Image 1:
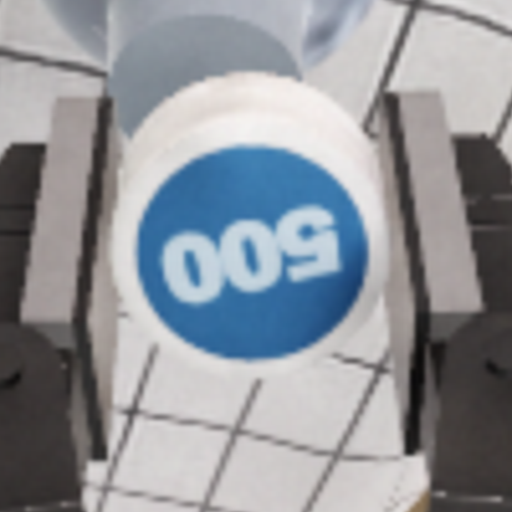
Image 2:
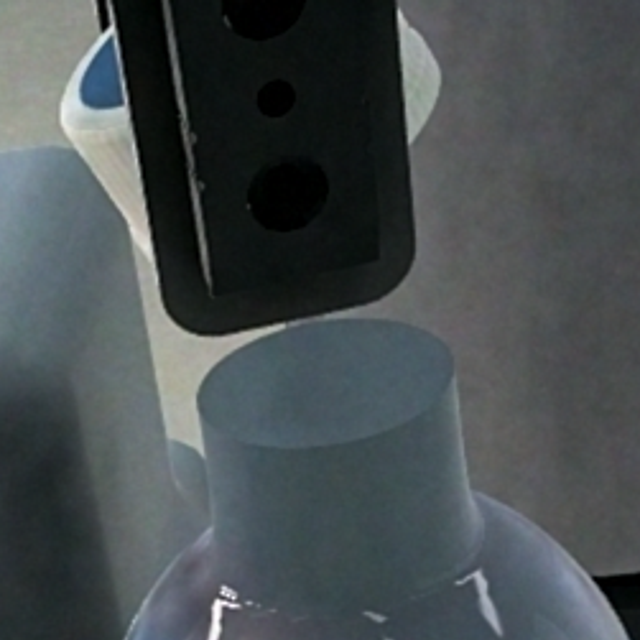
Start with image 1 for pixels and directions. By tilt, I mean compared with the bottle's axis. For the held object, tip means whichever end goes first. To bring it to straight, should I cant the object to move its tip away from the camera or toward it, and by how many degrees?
Tip toward the camera, 23°
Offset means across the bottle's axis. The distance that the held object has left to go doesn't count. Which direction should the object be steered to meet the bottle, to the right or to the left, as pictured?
It should be steered to the left.
